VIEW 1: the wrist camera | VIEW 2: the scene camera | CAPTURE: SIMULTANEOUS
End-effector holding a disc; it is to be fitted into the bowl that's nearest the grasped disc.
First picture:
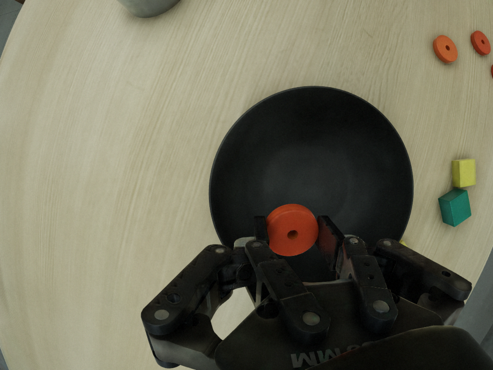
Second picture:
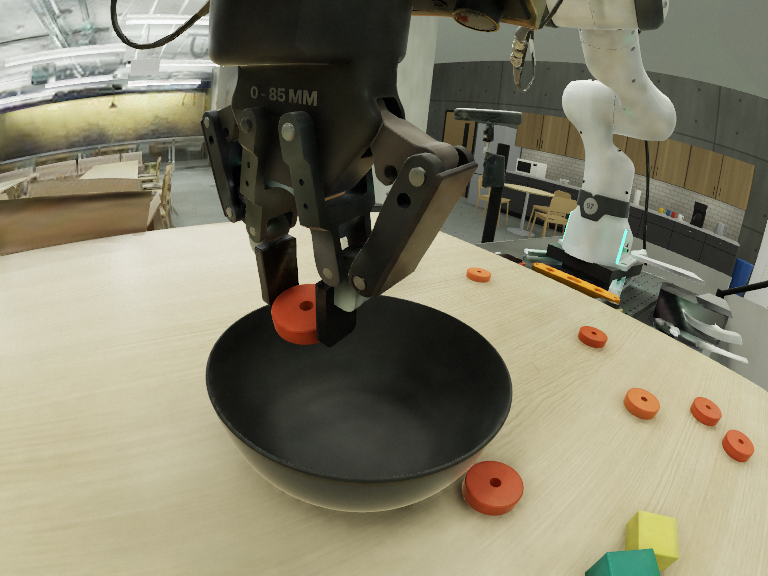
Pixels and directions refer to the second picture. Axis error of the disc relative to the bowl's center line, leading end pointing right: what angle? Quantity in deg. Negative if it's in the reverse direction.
6
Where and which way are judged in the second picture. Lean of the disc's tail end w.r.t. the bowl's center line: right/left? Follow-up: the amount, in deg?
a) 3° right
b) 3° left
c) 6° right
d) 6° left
d
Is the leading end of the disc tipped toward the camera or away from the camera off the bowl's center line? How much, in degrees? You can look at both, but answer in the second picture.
Away, 17°
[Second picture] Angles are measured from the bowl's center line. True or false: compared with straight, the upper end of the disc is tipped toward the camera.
True
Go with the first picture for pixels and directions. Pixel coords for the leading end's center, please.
(289, 226)
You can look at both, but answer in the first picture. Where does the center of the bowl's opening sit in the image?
(318, 196)
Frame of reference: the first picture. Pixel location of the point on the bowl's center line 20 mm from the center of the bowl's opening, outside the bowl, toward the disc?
(324, 200)
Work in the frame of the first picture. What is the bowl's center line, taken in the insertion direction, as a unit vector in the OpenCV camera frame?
[0.09, -0.10, 0.99]
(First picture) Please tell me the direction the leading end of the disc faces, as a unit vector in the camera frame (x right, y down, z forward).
[-0.02, -0.38, 0.93]
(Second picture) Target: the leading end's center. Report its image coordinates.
(308, 319)
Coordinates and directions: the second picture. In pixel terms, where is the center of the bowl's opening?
(361, 355)
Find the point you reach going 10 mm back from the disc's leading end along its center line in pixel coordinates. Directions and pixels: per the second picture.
(305, 305)
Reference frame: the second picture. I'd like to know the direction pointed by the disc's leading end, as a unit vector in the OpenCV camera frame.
[-0.02, 0.76, 0.65]
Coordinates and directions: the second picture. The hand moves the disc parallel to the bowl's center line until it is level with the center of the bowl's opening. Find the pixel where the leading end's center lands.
(308, 351)
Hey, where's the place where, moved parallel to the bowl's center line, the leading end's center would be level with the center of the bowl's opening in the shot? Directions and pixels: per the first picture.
(287, 219)
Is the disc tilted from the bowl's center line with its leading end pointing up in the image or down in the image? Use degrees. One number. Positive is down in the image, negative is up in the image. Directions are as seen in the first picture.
-16
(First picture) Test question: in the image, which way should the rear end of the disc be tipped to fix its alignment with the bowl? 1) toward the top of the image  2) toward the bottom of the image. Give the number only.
1
